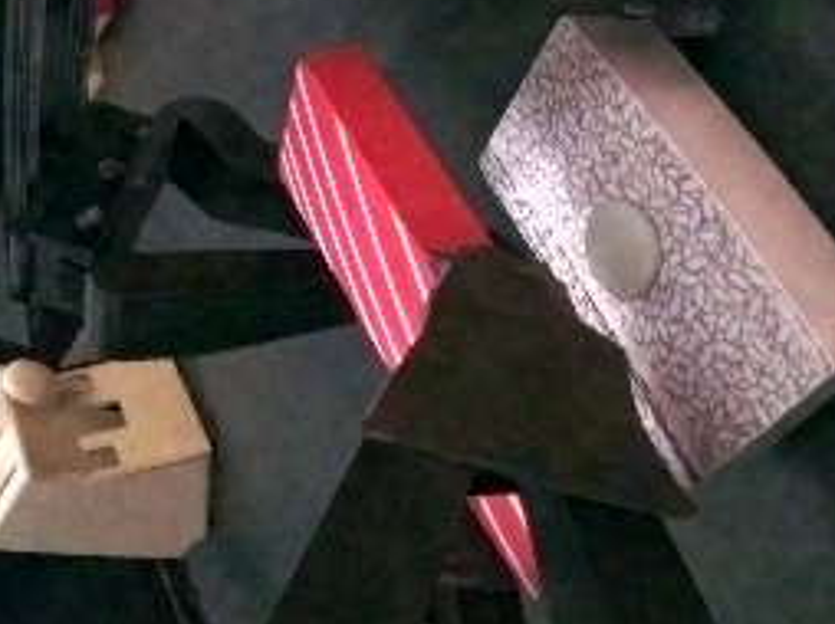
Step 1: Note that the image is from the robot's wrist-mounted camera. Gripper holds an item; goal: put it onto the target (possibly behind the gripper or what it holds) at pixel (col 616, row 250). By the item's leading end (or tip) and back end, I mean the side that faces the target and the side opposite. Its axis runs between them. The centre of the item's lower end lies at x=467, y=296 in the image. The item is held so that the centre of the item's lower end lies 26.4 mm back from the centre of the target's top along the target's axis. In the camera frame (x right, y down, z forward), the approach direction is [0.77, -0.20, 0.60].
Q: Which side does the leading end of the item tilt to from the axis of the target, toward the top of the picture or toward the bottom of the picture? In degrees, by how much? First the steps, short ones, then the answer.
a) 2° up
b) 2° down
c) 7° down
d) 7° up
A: Leading end at x=467, y=296
10 mm back along its center line: x=403, y=320
If it were straight, that would be at x=403, y=311
The difference has a component of 9.3 px toward the bottom of the picture
At about 7.87 px/mm, that's 9.3 / 7.87 = 1.2 mm
Its back end leans asin(1.2 / 10) = 7° that way, so its leading end points toward the top of the picture
Answer: d
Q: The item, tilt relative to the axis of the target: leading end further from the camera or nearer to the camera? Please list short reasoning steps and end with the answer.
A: If it were straight, the item would be seen about 56° from end-on
It's seen about 61° from end-on
Its back end leans 61 - 56 = 5° further from the camera, so its leading end points nearer to the camera
Answer: nearer
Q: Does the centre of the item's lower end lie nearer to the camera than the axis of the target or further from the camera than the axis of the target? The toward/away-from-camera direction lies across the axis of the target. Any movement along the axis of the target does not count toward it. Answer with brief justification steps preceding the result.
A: Leading end at x=467, y=296, target at x=616, y=250
Gap along the axis ≈ 26.4 mm
Pushed straight on, it lands at x=607, y=264
Its miss has a component of 11.1 px further from the camera
Scale that way ≈ 4.58 px/mm
Offset = 11.1 / 4.58 = 2.4 mm
Answer: further
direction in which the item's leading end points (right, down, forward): [0.78, -0.32, 0.53]
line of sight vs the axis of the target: 45°
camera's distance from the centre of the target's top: 12.5 cm
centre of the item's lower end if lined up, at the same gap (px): x=474, y=280
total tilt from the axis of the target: 8°
